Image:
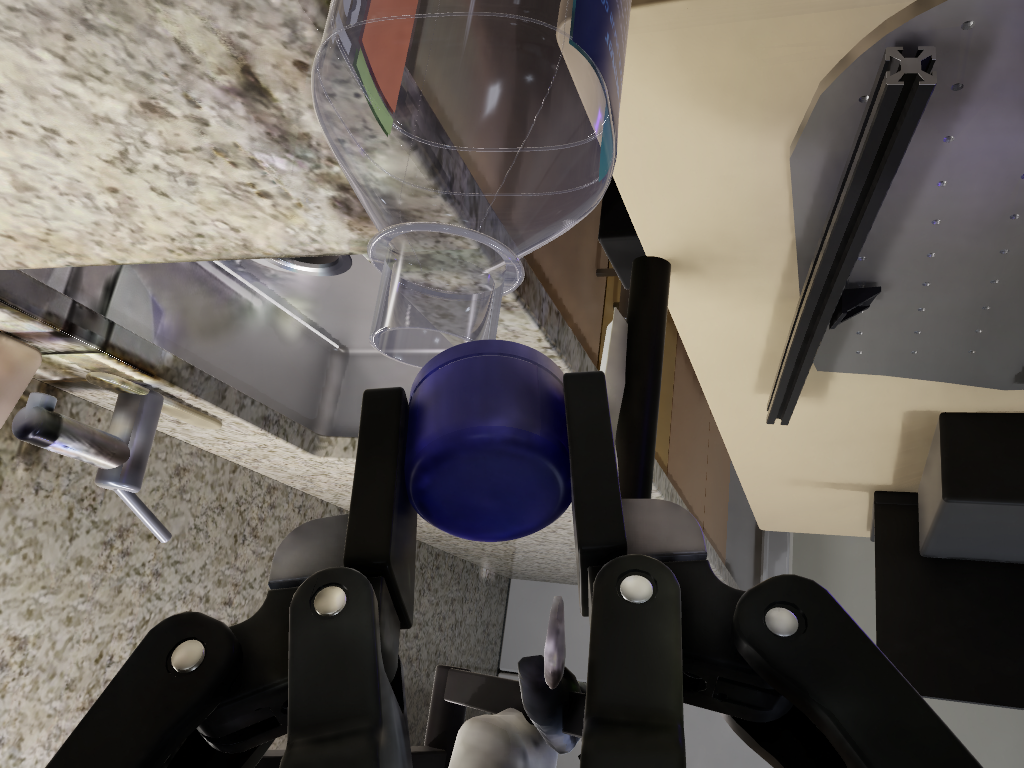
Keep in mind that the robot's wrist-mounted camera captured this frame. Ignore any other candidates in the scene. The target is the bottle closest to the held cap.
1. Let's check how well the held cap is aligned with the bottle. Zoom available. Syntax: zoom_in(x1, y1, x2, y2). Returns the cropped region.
zoom_in(300, 210, 760, 670)
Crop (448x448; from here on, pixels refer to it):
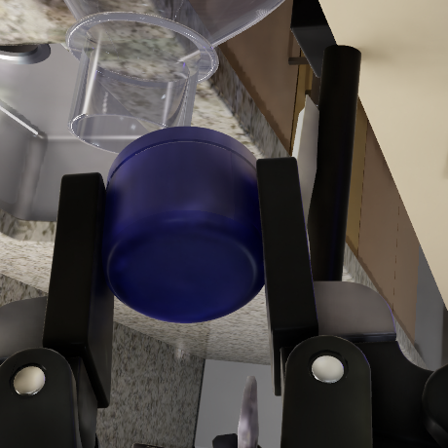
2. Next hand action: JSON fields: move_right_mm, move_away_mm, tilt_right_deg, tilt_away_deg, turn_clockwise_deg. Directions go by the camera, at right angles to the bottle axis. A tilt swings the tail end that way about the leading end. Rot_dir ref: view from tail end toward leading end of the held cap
{"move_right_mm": -13.2, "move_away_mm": 7.5, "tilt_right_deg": -4, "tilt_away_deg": 31, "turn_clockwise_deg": 0}
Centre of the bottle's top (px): (127, 136)
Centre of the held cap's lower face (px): (185, 187)
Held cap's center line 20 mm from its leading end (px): (186, 263)
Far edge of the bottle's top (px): (126, 155)
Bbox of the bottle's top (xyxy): [67, 111, 187, 158]
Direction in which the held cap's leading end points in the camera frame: [-0.02, -0.66, 0.75]
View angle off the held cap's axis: 42.3 deg
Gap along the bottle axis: 11.1 mm
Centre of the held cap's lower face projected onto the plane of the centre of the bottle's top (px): (193, 134)
